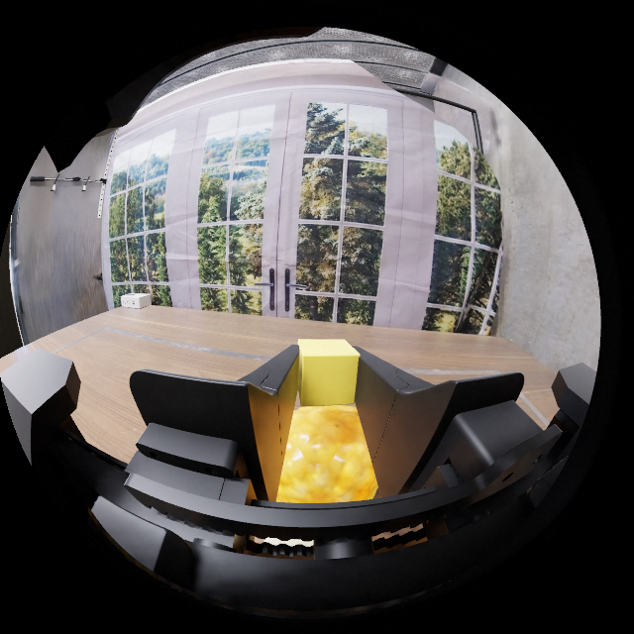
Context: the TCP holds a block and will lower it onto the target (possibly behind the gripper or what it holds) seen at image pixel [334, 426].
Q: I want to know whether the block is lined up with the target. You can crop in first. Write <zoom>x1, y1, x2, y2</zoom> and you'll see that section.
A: <zoom>270, 320, 400, 450</zoom>
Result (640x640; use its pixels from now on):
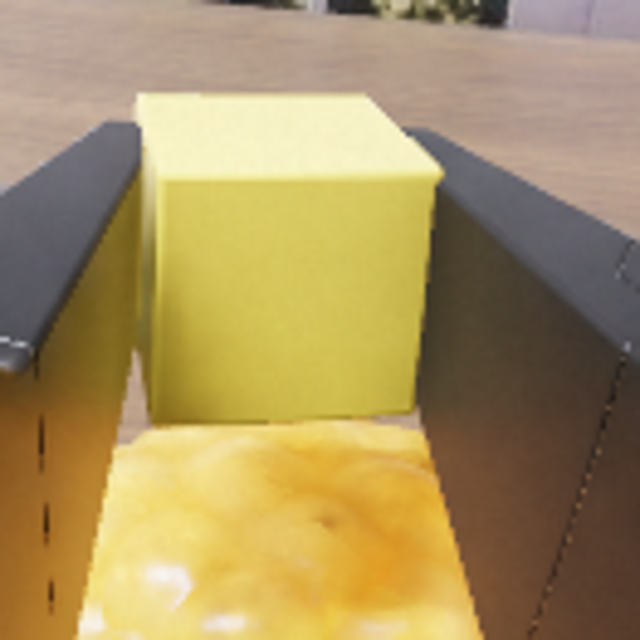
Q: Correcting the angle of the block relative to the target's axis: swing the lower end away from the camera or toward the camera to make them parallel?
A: away
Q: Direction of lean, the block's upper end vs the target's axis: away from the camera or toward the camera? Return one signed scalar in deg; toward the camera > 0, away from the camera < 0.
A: -7
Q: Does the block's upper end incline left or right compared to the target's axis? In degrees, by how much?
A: left, 1°
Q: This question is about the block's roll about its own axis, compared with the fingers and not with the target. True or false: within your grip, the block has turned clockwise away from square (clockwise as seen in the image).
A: False
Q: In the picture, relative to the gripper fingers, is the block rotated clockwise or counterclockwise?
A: It's rotated counterclockwise.
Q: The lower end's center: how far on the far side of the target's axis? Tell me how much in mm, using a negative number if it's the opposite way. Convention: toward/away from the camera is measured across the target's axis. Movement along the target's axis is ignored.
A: -3.9
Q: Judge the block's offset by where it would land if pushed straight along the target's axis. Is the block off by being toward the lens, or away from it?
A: Toward the lens, 3.9 mm.
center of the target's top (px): (314, 526)
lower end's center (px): (262, 362)
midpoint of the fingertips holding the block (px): (247, 174)
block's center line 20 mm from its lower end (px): (274, 175)
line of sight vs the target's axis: 46°
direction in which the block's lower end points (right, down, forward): [-0.05, 0.99, 0.16]
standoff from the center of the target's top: 26.2 mm
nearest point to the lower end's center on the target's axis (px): (339, 347)
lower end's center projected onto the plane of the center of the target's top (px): (245, 542)
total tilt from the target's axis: 8°
